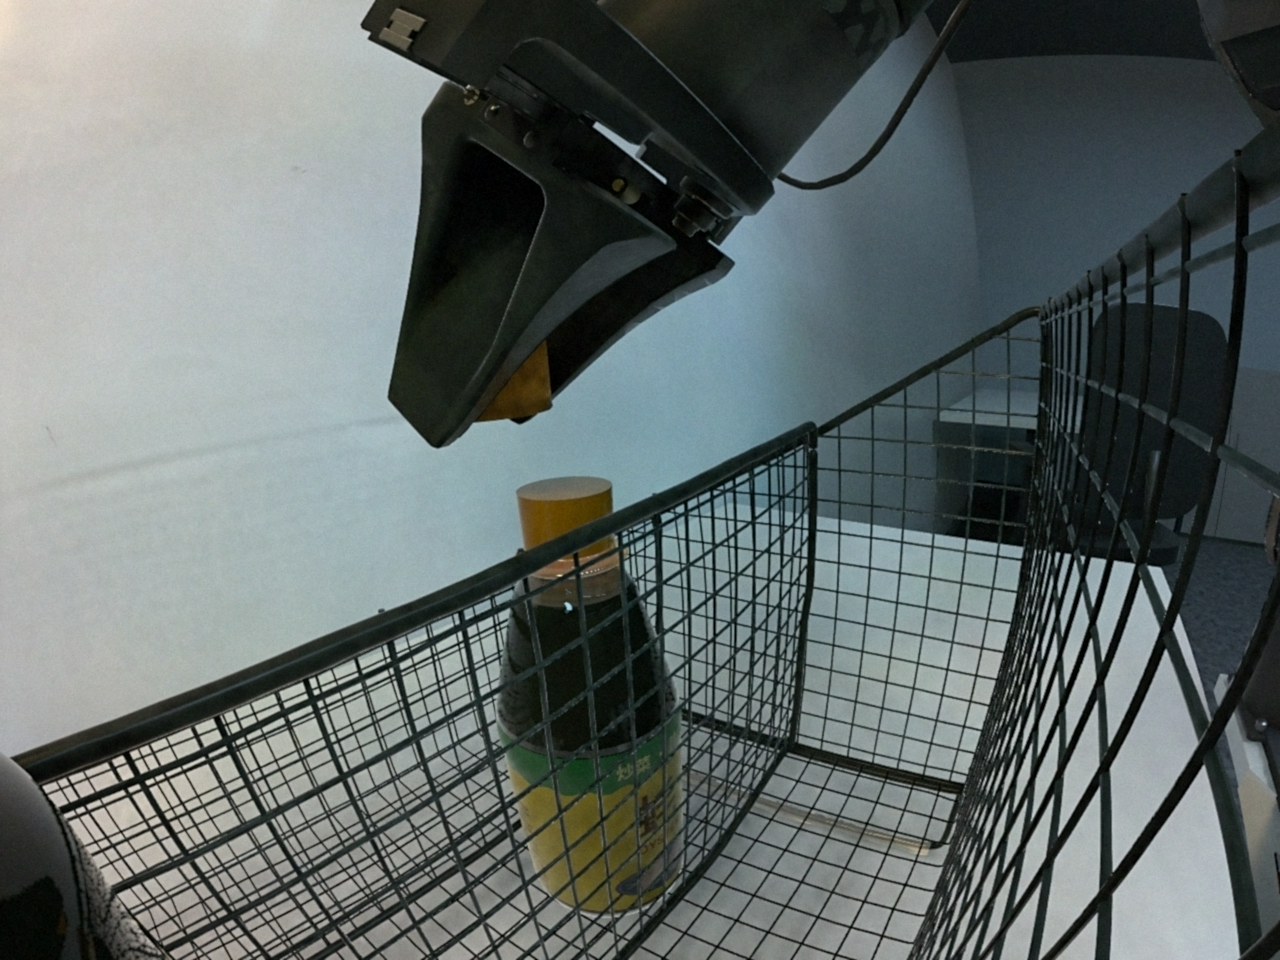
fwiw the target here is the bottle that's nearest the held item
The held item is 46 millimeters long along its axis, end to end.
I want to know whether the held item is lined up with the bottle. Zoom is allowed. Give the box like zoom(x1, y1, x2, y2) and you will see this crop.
zoom(330, 260, 690, 620)
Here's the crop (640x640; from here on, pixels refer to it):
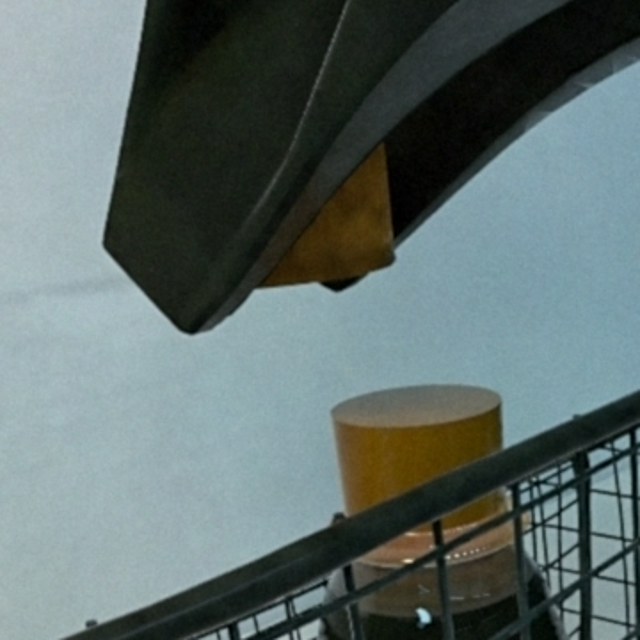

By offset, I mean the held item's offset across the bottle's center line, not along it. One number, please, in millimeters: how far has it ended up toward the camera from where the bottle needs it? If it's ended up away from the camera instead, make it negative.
-4 mm

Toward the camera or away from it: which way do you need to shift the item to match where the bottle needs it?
Toward

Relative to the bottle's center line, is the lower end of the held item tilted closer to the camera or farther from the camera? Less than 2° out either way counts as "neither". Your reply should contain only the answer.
neither

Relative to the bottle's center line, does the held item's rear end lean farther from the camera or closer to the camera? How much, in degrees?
1.2° closer

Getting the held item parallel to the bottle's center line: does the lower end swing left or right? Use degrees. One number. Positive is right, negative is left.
-0.7
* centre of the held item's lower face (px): (291,273)
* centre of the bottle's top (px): (415,403)
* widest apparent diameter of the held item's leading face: 210 px
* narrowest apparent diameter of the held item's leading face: 24 px
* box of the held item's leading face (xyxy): [188, 257, 396, 292]
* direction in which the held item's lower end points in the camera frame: [0.06, 0.97, 0.25]
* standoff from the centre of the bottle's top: 20 mm
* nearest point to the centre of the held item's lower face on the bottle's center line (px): (404,265)
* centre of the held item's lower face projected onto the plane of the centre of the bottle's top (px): (306,408)
